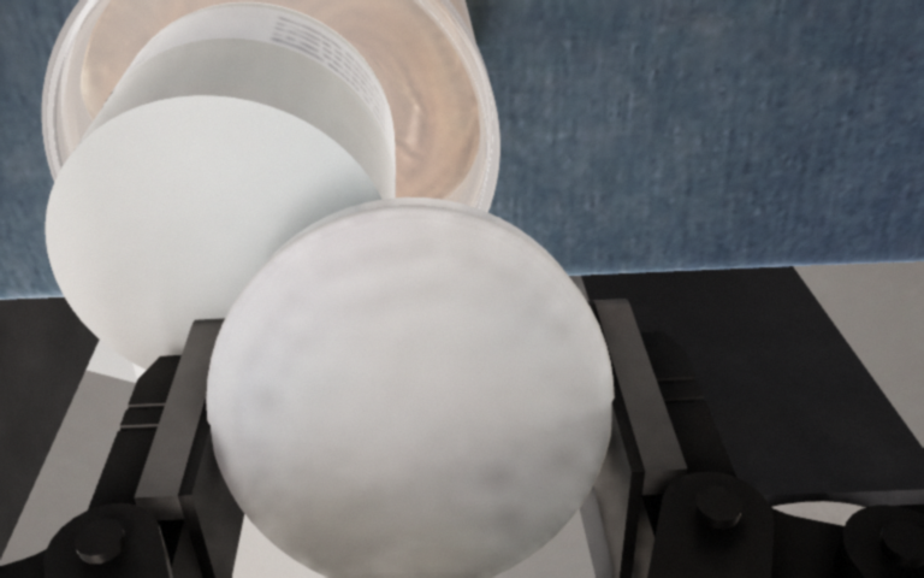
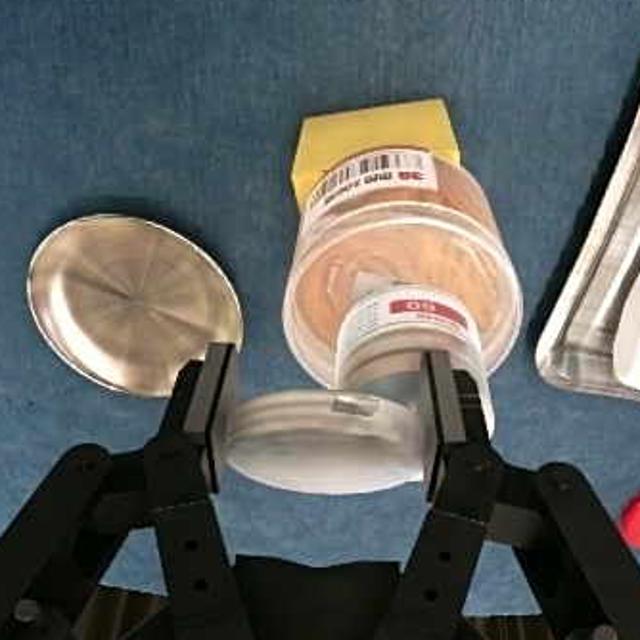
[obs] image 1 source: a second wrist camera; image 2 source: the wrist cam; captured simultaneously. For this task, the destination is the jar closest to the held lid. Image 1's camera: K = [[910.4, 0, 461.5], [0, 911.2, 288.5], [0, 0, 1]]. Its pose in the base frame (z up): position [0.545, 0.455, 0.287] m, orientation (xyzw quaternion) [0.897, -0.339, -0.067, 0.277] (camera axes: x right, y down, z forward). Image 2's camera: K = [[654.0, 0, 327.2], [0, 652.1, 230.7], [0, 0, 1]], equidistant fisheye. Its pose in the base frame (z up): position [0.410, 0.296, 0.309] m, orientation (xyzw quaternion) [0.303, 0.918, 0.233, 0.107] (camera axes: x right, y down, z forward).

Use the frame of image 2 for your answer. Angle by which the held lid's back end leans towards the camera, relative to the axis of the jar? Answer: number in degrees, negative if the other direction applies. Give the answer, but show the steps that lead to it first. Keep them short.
Leading end at x=325, y=430
10 mm back along its center line: x=324, y=465
If it were straight, that would be at x=323, y=458
The difference has a component of 8.8 px further from the camera
At about 2.47 px/mm, that's 8.8 / 2.47 = 3.6 mm
Its back end leans asin(3.6 / 10) = 21° that way, so its leading end points nearer to the camera
Answer: -21
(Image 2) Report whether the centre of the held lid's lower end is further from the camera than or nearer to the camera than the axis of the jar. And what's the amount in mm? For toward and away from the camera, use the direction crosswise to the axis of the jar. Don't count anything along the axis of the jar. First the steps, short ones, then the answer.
Image 2: leading end at x=325, y=430, jar at x=413, y=430
Image 1: leading end at x=413, y=385, jar at x=224, y=258
Let g be the gap along the axis, d the offset away from image 2's camera, and s the offset to the right in image 2
s ≈ -24.5 mm
In image 2 it looks -1.5 mm out along the axis: 0.73 g + 0.68 d + 0.06 s = -1.5
In image 1 it looks 9.8 mm out along the axis: 0.53 g - 0.76 d + 0.38 s = 9.8
Solving: g = 14.2 mm, d = -15.3 mm
Answer: nearer, 15.3 mm
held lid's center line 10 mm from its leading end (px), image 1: x=412, y=410
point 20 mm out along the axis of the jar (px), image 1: x=200, y=342
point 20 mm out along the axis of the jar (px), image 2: x=416, y=483
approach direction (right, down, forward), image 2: [0.06, -0.49, 0.87]
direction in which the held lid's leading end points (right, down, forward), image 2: [0.05, -0.77, 0.64]
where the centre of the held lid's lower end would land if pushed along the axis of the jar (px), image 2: x=328, y=394
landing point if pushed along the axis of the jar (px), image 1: x=410, y=326
